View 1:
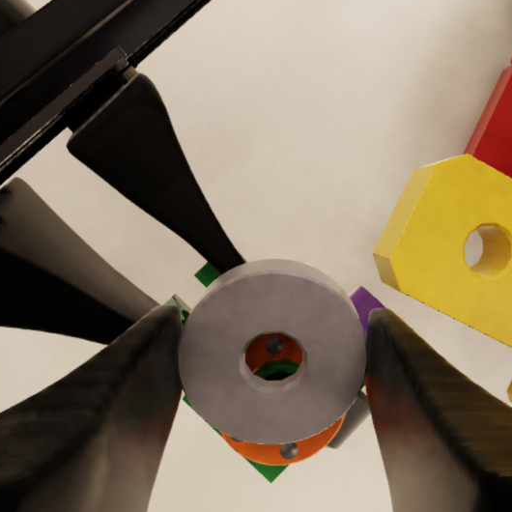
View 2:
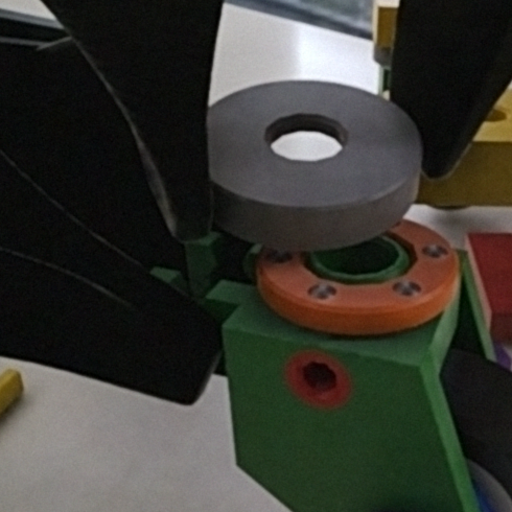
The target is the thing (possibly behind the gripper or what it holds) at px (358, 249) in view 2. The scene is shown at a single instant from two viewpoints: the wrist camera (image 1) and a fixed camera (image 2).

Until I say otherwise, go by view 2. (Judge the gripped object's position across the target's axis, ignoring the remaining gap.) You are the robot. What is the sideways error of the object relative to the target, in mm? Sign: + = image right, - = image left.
-10 mm
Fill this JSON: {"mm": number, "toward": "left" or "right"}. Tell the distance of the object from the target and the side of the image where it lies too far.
{"mm": 10, "toward": "left"}
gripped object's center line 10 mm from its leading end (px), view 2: [306, 137]
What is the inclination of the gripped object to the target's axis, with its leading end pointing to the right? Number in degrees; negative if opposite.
-1
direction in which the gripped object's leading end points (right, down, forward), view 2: [-0.06, 0.73, 0.68]
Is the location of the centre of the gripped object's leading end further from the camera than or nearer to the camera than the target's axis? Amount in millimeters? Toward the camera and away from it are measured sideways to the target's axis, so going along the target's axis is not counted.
16 mm further
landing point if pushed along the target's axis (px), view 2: [307, 215]
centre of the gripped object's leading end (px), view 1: [274, 342]
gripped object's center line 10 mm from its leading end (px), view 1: [273, 361]
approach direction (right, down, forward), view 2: [-0.02, 0.87, 0.49]
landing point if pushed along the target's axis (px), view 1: [273, 334]
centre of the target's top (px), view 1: [282, 398]
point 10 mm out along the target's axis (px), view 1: [285, 413]
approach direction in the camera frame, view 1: [-0.14, 0.01, 0.99]
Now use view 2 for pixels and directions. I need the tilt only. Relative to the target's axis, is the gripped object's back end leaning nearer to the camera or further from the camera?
nearer
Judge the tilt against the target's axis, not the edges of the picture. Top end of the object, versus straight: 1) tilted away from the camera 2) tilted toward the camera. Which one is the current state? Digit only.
2
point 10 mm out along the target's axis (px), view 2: [358, 203]
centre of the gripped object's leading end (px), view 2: [306, 178]
